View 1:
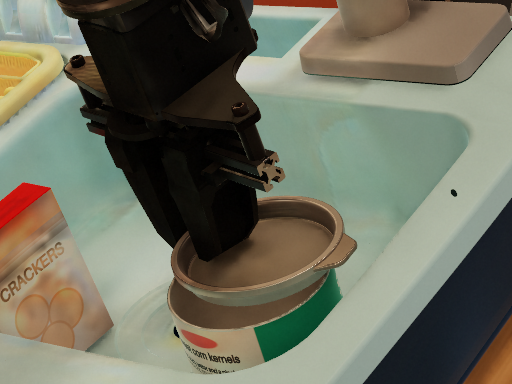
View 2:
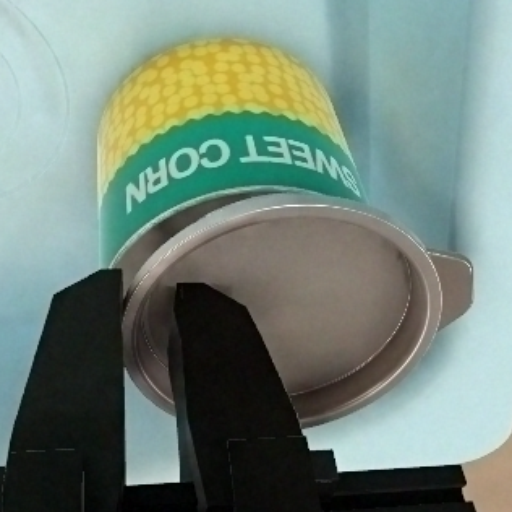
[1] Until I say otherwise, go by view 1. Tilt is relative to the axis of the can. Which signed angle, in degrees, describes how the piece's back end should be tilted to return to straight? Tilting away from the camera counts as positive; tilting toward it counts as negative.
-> -2.8°
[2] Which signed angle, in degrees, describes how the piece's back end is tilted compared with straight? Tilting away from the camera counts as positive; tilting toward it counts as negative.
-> +2.8°
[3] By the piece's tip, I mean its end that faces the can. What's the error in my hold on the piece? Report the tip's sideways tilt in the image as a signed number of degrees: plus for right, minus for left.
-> -2.5°
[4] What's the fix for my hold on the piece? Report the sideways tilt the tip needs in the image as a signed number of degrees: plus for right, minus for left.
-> 2.5°
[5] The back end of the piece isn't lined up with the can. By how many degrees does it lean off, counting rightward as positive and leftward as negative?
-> +2.5°
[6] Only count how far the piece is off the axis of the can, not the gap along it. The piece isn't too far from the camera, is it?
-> No, it isn't.
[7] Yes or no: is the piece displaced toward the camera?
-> Yes
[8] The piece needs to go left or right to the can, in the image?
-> Left
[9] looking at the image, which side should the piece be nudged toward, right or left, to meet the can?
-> left
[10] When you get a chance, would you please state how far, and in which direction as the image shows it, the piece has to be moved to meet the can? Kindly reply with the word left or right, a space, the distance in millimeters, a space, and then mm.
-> left 6 mm
